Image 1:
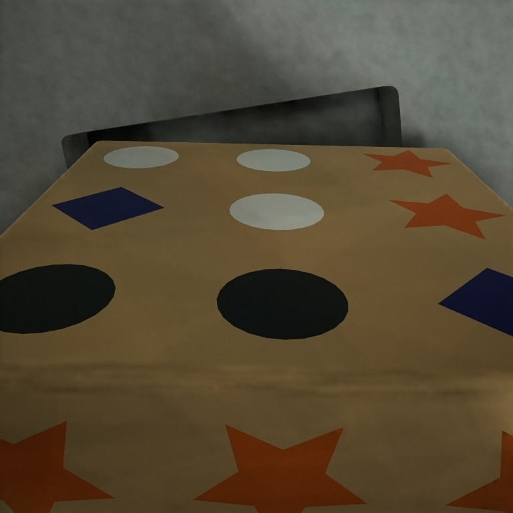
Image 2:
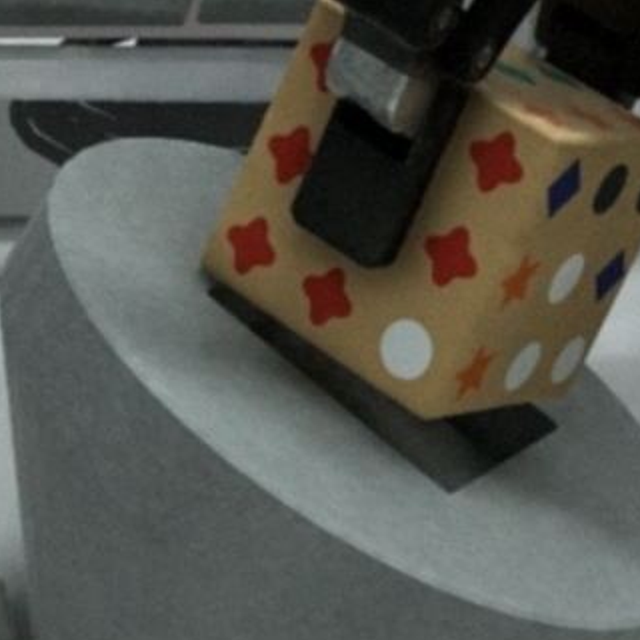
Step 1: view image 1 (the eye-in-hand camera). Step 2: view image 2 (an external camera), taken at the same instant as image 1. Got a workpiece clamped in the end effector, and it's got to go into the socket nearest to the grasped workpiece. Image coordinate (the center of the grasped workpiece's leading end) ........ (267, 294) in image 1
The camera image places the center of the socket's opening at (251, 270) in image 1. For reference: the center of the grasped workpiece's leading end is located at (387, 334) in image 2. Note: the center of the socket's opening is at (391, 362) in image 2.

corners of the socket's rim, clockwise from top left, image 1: (58, 136), (398, 83), (416, 385), (132, 422)
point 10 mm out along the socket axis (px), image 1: (251, 289)
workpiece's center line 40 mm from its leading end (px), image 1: (269, 468)
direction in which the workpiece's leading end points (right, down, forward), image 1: [0.01, -0.46, 0.89]
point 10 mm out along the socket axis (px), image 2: (418, 323)
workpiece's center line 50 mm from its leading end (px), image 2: (495, 108)
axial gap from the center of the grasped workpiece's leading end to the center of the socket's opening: 5.1 mm
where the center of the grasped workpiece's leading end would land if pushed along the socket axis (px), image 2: (373, 354)
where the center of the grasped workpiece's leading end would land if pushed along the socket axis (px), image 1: (266, 284)

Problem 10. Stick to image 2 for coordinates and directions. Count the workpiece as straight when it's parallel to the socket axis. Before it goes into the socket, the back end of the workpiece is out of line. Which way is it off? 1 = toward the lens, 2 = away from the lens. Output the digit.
2

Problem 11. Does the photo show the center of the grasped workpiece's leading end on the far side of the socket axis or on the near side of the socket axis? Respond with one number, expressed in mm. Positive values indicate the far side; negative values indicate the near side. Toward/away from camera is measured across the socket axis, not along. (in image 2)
-1.5

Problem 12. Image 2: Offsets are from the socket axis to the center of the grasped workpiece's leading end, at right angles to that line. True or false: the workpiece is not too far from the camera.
True

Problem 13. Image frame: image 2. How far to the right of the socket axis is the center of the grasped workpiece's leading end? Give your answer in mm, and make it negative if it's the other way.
-3.7

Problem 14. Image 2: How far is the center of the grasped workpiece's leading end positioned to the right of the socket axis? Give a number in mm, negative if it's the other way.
-3.7

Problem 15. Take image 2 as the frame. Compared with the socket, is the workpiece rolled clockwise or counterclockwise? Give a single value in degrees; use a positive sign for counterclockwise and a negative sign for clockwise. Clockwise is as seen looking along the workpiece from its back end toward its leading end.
-10

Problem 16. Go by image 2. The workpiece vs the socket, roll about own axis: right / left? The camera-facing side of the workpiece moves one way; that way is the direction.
left

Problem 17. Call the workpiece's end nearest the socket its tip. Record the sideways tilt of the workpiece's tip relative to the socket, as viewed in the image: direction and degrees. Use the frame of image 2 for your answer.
Right, 8°

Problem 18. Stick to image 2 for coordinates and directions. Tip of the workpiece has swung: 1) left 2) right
2

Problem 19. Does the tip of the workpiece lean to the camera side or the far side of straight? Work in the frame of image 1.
It leans to the camera side, by 9°.

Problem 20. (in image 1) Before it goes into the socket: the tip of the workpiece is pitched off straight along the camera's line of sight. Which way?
Toward the lens
